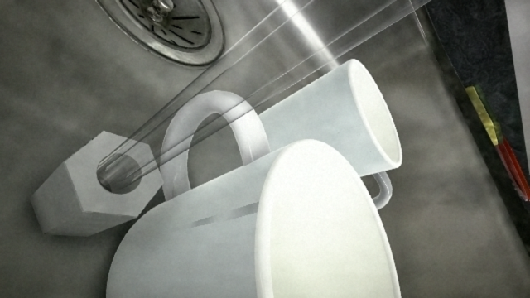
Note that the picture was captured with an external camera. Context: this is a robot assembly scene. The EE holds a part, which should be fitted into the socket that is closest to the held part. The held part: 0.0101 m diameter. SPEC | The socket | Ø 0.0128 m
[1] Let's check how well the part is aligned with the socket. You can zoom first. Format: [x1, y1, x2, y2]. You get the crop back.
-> [50, 100, 170, 220]
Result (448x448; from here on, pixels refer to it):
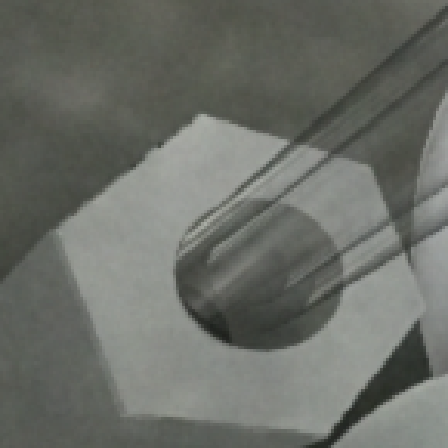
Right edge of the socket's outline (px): (341, 295)
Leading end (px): (249, 270)
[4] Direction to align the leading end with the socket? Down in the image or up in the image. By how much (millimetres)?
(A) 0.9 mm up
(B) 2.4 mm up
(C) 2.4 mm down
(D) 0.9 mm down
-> A
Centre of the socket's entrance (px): (264, 273)
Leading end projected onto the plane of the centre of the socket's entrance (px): (239, 277)
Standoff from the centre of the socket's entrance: 2.0 mm
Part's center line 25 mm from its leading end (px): (402, 158)
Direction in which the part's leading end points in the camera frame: [-0.73, 0.34, 0.59]
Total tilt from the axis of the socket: 0.8 degrees
